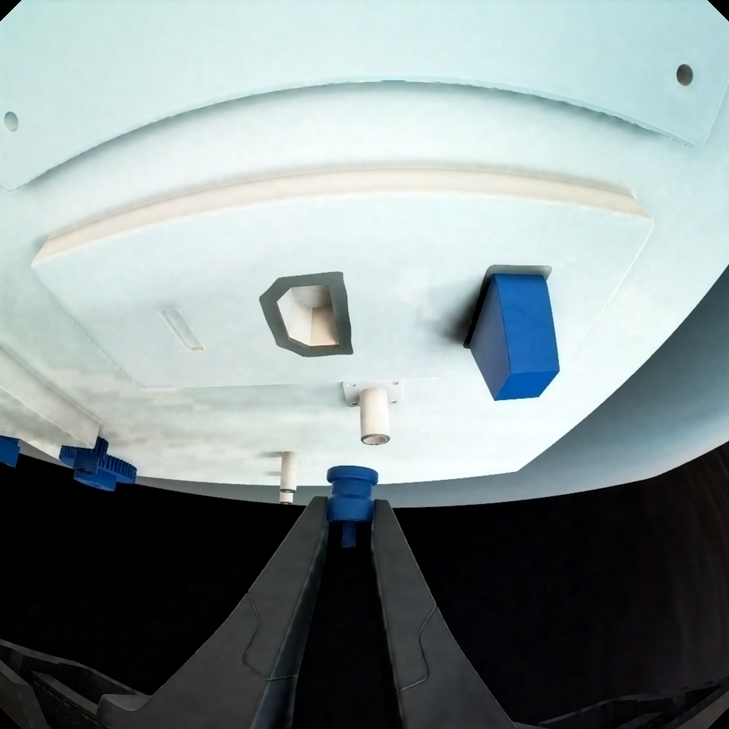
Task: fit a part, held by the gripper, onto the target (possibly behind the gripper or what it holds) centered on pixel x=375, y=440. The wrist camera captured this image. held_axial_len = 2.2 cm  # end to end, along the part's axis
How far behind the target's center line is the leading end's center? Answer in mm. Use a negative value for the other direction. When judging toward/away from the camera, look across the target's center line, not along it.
3.4

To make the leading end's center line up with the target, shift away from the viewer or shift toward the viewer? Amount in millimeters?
Toward, 3.4 mm

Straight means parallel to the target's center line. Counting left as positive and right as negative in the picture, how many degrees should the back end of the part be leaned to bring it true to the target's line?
-4°

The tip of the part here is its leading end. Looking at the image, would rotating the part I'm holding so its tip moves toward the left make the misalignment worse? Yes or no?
No
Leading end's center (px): (352, 471)
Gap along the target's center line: 8.0 mm
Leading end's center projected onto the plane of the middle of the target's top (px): (352, 445)
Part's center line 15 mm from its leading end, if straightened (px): (353, 523)
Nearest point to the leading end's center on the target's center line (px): (376, 467)
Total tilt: 5 deg
